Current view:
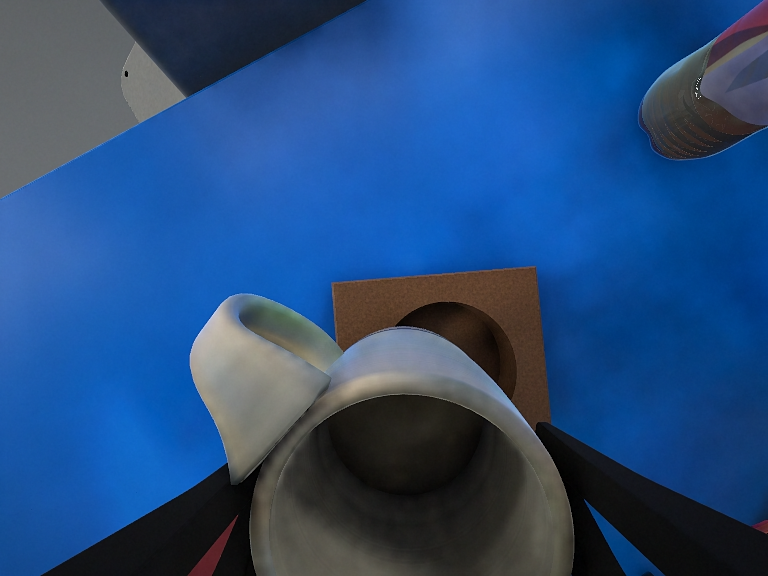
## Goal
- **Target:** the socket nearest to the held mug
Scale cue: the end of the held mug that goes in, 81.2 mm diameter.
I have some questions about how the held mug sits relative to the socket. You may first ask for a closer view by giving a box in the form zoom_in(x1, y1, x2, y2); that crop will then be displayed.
zoom_in(230, 190, 600, 560)
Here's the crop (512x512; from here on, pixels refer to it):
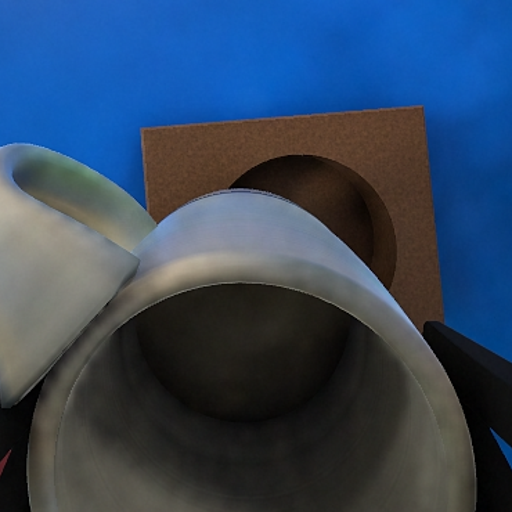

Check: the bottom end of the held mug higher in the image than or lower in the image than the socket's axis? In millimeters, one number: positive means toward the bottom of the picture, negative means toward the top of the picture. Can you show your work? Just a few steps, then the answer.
Leading end at [240, 296], socket at [301, 251]
Gap along the axis ≈ 22.6 mm
Pushed straight in, it lands at [234, 280]
Its miss has a component of 27.8 px toward the bottom of the picture
Scale that way ≈ 2.39 px/mm
Offset = 27.8 / 2.39 = 11.6 mm
=> 11.6

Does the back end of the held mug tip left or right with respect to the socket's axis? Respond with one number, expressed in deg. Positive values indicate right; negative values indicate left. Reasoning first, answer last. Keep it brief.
Leading end at [240, 296]
50 mm back along its center line: [245, 351]
If it were straight, that would be at [260, 352]
The difference has a component of 15.0 px left
At about 3.7 px/mm, that's 15.0 / 3.7 = 4.1 mm
Its back end leans asin(4.1 / 50) = 5° that way, so its leading end points right
=> -5
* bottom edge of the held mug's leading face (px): [240, 406]
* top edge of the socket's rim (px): [301, 154]
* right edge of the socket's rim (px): [397, 250]
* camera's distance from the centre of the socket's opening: 21.2 cm
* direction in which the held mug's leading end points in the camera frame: [0.03, 0.04, 1.00]
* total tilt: 5 degrees
